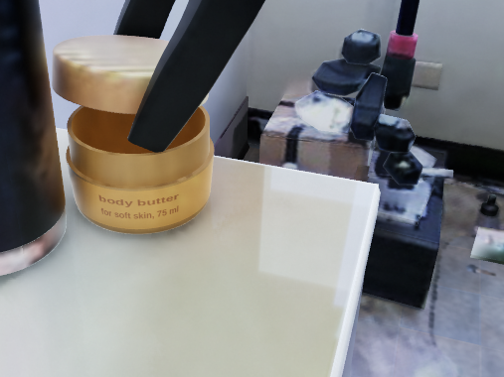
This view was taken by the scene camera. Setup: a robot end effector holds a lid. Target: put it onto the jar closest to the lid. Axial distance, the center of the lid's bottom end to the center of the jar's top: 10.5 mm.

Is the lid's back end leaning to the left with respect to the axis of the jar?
no
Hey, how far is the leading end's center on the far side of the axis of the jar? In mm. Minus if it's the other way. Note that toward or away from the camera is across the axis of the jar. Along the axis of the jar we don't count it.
+11.4
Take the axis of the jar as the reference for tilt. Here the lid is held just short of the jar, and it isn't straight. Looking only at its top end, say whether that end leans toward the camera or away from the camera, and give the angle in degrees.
Away from the camera, 8°
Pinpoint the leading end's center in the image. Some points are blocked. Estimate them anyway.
x=131, y=89
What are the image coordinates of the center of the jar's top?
x=138, y=120
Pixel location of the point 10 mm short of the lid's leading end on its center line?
x=132, y=68
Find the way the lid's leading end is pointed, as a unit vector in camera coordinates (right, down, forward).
[-0.11, 0.92, 0.39]
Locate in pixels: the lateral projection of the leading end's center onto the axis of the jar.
x=137, y=99
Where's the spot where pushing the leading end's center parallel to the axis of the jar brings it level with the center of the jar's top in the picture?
x=132, y=109
